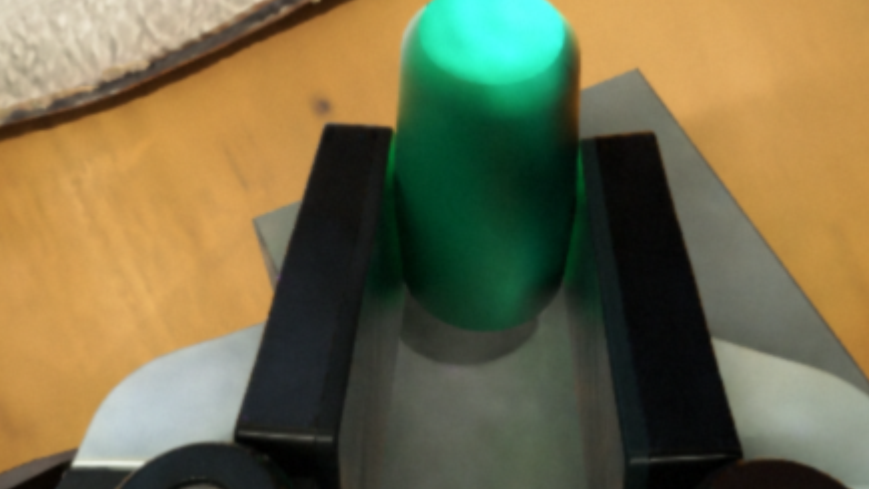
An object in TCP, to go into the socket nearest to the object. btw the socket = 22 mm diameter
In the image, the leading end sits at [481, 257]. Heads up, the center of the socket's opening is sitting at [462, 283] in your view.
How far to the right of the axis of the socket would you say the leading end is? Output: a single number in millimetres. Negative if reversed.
2
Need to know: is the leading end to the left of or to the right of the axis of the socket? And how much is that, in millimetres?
Right, 2 mm
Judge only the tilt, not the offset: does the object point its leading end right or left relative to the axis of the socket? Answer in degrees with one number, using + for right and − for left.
1
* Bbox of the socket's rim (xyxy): [375, 209, 549, 365]
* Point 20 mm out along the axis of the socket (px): [473, 204]
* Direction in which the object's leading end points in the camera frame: [0.00, 0.55, 0.83]
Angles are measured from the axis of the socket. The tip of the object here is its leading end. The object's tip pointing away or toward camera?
toward
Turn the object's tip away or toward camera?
away
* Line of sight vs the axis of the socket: 25°
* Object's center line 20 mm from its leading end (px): [495, 140]
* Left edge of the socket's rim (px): [377, 270]
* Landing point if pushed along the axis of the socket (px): [470, 319]
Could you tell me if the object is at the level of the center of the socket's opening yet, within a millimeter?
No
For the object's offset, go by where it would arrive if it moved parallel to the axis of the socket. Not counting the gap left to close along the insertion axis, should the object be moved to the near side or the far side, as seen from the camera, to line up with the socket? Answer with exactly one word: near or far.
far
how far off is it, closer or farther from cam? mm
closer, 5 mm
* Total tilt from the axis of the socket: 5°
